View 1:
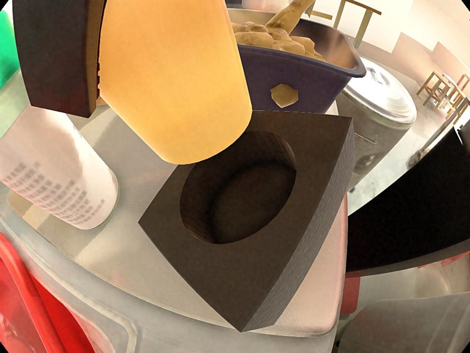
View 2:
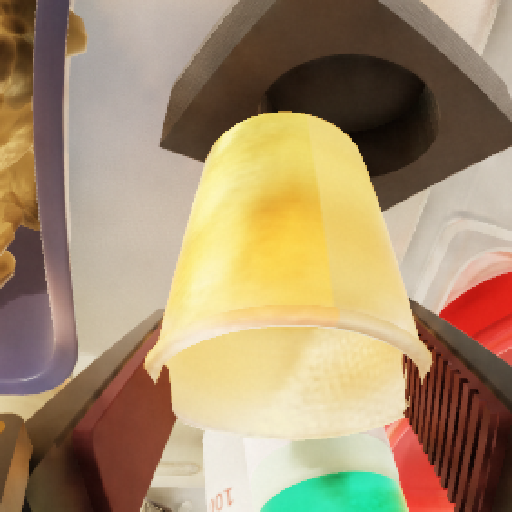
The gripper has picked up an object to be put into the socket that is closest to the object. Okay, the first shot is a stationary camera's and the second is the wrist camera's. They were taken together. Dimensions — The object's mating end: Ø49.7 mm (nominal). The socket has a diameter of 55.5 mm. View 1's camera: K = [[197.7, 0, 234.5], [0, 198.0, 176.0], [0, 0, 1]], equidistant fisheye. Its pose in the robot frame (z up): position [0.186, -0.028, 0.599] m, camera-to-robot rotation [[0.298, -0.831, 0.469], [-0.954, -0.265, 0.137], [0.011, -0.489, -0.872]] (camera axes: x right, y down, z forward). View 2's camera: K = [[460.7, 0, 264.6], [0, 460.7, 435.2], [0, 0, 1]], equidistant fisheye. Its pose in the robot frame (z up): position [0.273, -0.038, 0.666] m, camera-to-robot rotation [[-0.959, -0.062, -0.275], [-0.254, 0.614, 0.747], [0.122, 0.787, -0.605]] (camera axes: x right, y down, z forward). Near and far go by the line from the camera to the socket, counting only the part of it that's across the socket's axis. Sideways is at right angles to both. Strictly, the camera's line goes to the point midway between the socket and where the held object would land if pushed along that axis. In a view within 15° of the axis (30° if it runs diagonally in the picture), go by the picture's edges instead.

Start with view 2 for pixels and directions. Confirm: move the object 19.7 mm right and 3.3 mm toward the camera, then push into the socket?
Not yet. Tilt the object's rear end 2 degrees left and 10 degrees away from the camera, pivoting on its leading end. Then make that move, and push it straight in.
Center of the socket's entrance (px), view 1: (230, 178)
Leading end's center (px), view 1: (202, 125)
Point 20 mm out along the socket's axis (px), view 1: (202, 147)
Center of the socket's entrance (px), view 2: (349, 124)
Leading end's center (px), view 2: (284, 173)
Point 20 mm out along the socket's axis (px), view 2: (353, 171)
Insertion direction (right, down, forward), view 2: [0.03, -0.99, 0.13]
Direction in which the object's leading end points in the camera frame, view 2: [0.01, -0.95, 0.31]
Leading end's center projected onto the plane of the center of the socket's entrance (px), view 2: (284, 133)
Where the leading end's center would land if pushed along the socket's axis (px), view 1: (223, 150)

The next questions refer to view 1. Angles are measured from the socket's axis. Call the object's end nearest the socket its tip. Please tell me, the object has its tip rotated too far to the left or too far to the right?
Too far to the left.

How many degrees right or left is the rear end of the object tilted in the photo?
8° right.
